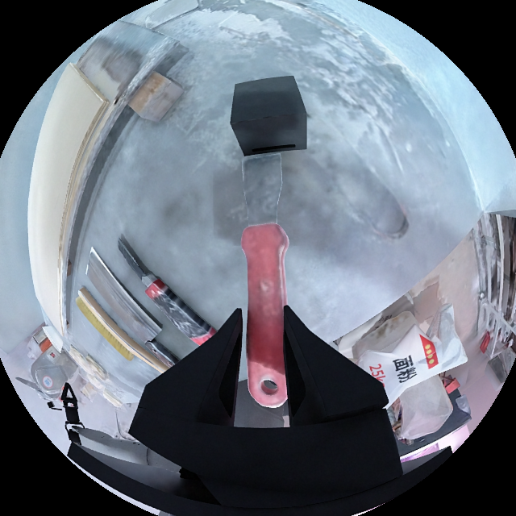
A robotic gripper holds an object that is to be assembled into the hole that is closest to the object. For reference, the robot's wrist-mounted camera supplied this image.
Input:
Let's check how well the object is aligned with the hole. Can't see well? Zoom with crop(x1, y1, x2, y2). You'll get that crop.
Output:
crop(170, 120, 350, 300)
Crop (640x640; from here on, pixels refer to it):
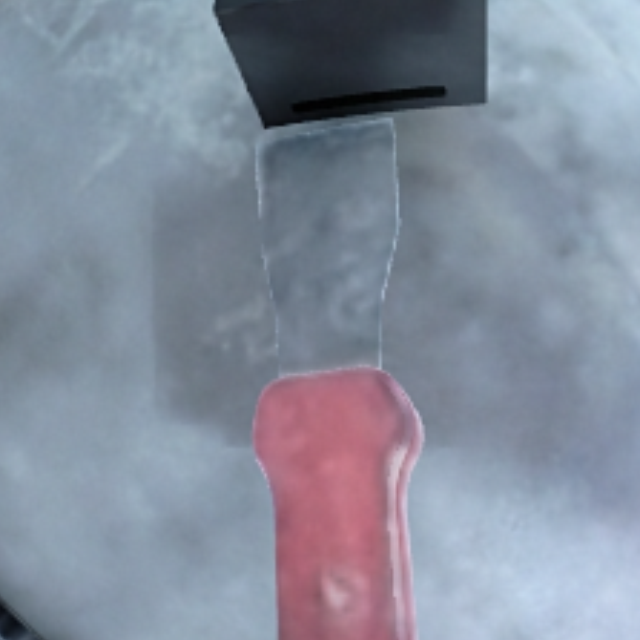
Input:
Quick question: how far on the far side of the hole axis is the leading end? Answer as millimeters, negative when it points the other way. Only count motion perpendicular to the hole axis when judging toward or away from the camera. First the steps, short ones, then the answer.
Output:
Leading end at [322, 129], hole at [368, 98]
Gap along the axis ≈ 3.1 mm
Pushed straight in, it lands at [322, 119]
Its miss has a component of 18.6 px further from the camera
Scale that way ≈ 3.19 px/mm
Offset = 18.6 / 3.19 = 5.8 mm
Answer: 5.8
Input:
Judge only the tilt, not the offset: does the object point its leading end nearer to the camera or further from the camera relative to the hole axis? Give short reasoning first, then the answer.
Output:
If it were straight, the object would be seen about 49° from end-on
It's seen about 51° from end-on
Its tail end leans 51 - 49 = 2° further from the camera, so its leading end points nearer to the camera
Answer: Nearer
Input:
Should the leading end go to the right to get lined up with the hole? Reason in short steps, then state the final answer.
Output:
Leading end at [322, 129], hole at [368, 98]
Gap along the axis ≈ 3.1 mm
Pushed straight in, it lands at [322, 119]
Its miss has a component of 47.1 px to the left
Scale that way ≈ 4.92 px/mm
Offset = 47.1 / 4.92 = 9.6 mm
Answer: Yes
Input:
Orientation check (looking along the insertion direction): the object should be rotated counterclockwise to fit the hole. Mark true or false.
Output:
False
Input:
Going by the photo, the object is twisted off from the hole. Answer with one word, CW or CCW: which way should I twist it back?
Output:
CW
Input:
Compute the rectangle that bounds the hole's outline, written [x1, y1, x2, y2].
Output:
[292, 86, 445, 112]
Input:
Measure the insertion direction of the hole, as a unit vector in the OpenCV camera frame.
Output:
[-0.02, -0.98, 0.19]
